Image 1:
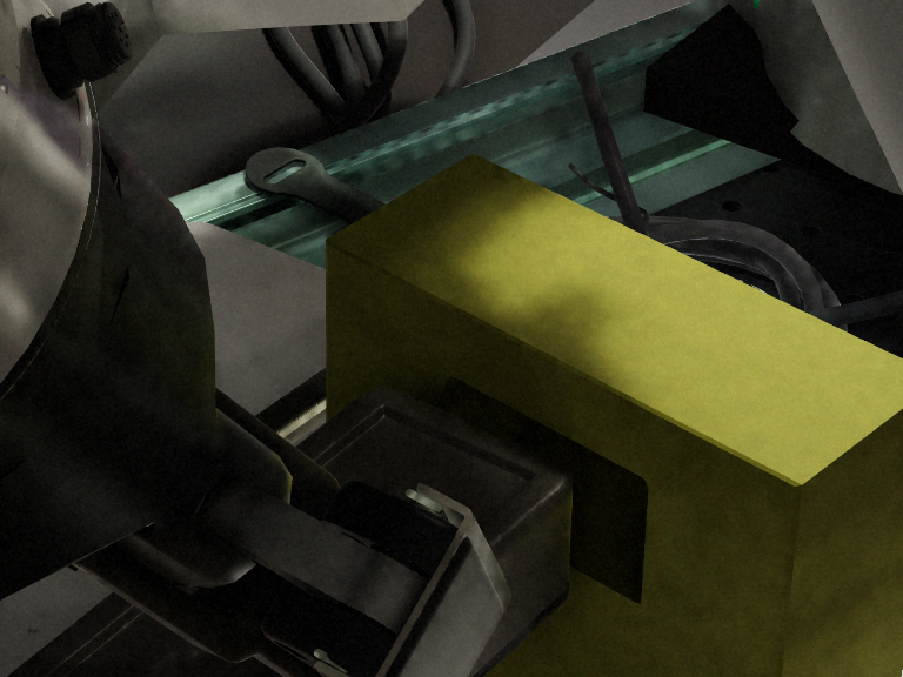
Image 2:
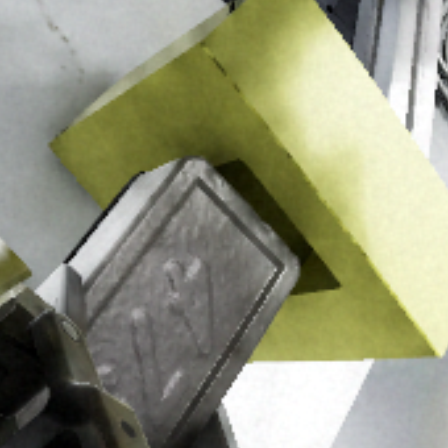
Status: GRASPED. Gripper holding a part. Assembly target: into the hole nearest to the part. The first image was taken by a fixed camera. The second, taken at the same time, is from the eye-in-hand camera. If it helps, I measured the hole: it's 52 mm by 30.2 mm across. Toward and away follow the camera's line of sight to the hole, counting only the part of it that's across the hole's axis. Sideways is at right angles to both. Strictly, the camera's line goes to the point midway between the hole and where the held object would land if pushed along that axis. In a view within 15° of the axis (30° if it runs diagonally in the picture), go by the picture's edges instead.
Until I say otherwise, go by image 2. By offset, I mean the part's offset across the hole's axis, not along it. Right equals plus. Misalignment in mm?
-12.4 mm

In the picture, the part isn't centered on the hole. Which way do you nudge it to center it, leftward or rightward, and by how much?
Rightward, 12.4 mm

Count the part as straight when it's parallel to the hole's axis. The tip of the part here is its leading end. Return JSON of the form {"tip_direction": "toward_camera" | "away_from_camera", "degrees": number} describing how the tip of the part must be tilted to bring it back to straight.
{"tip_direction": "away_from_camera", "degrees": 3}

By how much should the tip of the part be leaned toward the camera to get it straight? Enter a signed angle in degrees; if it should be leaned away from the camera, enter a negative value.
-3°

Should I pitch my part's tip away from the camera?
Yes.

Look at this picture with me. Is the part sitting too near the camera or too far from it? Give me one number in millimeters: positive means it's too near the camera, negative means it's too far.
+2.4 mm

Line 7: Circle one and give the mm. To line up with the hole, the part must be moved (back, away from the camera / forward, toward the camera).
Back, away from the camera, 2.4 mm

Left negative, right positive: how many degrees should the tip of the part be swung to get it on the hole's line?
4°

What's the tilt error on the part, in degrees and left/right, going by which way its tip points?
4° left

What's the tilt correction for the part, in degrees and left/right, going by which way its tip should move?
4° right
